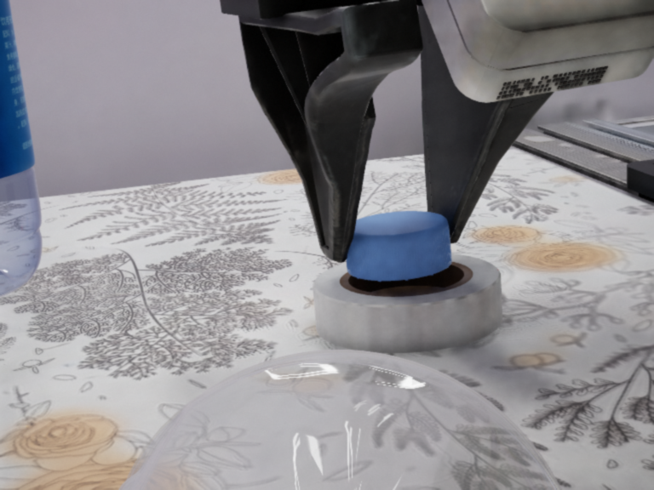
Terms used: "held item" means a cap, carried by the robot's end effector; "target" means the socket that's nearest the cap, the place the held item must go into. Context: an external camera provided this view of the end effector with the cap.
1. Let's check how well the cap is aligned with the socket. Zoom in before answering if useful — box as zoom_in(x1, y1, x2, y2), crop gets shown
zoom_in(300, 150, 530, 380)
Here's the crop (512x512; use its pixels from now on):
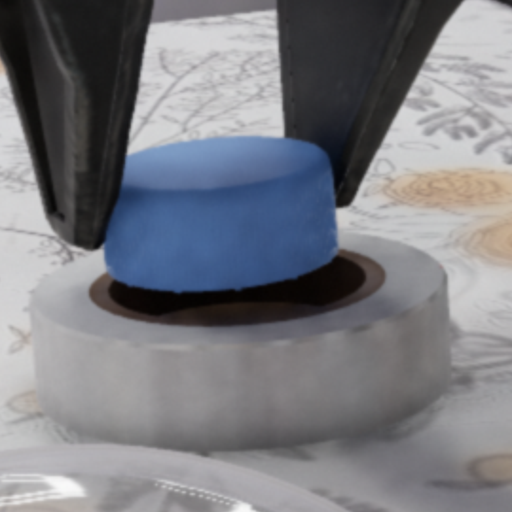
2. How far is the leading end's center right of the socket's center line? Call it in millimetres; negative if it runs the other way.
-2
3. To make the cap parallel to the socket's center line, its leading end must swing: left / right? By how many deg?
Left, 1°
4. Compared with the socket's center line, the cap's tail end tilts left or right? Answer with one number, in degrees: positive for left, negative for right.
1
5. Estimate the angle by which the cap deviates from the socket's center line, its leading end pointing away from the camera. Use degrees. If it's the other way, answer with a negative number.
0
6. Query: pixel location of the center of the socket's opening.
(236, 282)
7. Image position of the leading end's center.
(222, 258)
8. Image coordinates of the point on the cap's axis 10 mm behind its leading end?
(215, 189)
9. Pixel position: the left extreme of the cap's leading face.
(105, 268)
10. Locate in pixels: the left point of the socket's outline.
(108, 290)
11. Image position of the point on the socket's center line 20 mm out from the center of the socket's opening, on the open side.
(227, 142)
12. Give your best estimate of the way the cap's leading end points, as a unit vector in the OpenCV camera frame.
[0.10, 0.96, 0.25]
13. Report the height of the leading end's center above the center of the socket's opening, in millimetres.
3 mm
